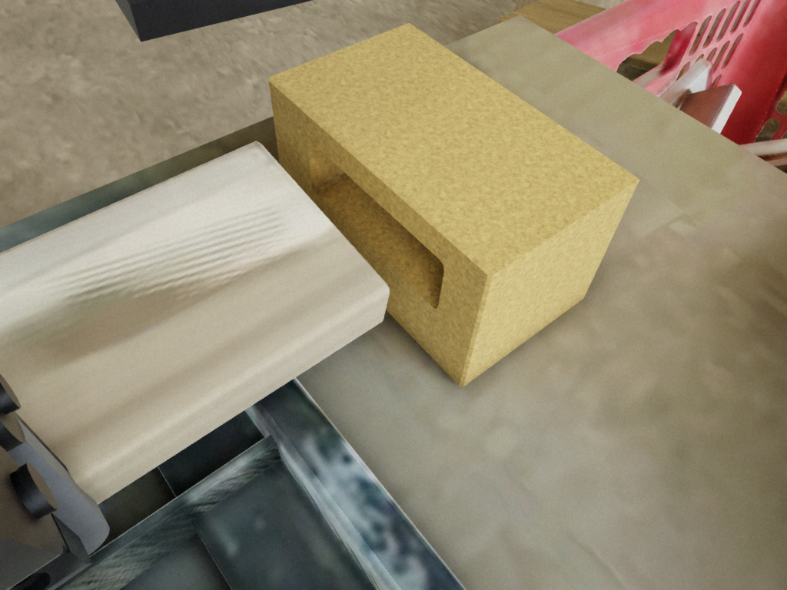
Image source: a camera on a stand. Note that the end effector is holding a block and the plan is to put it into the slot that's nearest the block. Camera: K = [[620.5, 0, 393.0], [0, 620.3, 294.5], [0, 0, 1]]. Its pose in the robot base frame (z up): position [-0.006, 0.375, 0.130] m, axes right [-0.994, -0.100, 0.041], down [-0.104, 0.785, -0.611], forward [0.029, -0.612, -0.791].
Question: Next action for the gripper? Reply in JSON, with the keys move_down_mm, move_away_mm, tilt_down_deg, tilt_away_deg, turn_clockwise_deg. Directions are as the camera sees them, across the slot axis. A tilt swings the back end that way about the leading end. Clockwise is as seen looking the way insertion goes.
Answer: {"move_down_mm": 4.0, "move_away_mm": 4.6, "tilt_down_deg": 0, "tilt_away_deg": 1, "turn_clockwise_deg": -7}
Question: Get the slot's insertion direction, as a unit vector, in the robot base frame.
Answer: [-0.71, -0.70, 0.00]
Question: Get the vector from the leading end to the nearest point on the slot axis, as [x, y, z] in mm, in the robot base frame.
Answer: [-0.2, 0.2, -6.1]
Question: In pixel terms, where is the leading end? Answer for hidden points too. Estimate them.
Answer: [319, 228]
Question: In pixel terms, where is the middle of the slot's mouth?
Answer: [370, 222]
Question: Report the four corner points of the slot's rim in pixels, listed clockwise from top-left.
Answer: [307, 138], [445, 264], [437, 311], [311, 189]
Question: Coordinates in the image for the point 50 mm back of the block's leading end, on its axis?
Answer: [91, 350]
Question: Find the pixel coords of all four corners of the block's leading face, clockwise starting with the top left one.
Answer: [256, 137], [392, 288], [383, 323], [260, 181]
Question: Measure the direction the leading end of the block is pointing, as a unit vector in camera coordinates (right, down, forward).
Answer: [0.77, -0.48, 0.42]
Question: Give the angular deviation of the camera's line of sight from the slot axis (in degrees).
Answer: 64°
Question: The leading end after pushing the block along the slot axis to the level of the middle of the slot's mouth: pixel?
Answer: [369, 202]
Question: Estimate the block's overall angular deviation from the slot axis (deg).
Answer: 1°
